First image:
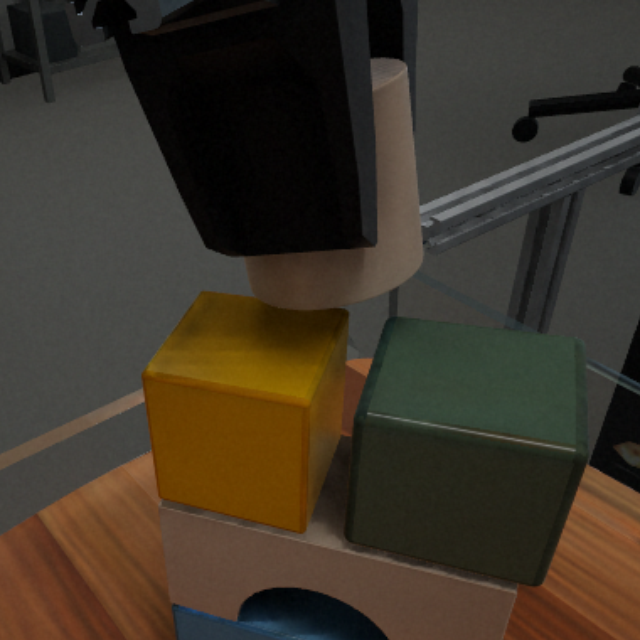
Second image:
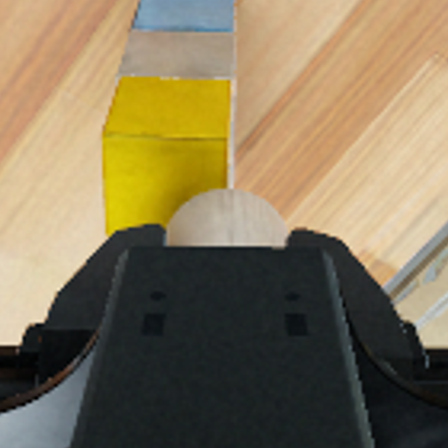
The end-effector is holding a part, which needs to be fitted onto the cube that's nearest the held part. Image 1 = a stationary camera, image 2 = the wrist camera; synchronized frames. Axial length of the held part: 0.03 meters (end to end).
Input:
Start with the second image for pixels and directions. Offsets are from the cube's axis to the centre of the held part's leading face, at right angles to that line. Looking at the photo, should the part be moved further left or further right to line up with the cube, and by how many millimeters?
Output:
Further left, 15.1 mm
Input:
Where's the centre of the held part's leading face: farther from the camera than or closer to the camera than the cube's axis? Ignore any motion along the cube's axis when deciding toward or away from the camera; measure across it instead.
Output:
farther
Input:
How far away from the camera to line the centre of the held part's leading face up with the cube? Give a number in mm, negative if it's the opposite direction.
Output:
-9.5
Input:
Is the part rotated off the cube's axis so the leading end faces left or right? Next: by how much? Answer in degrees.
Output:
0°
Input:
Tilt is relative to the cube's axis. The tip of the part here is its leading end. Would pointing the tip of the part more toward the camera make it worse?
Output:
No
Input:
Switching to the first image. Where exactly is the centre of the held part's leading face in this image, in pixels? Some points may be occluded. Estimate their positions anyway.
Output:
(333, 270)
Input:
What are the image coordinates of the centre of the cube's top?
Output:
(248, 337)
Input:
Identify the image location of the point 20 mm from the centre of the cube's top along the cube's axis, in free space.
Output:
(245, 226)
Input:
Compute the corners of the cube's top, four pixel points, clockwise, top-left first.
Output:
(200, 287), (351, 306), (309, 401), (137, 371)
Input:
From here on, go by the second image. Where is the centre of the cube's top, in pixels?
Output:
(164, 190)
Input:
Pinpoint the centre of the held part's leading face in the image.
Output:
(226, 247)
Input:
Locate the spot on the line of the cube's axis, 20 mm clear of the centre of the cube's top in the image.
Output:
(156, 243)
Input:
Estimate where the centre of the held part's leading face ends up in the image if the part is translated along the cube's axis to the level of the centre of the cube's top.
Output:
(227, 230)
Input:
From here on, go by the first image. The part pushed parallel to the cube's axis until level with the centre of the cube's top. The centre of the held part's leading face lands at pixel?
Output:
(332, 302)
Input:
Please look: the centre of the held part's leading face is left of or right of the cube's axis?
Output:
right
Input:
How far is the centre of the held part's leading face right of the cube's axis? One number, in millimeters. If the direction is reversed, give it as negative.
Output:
+14.0
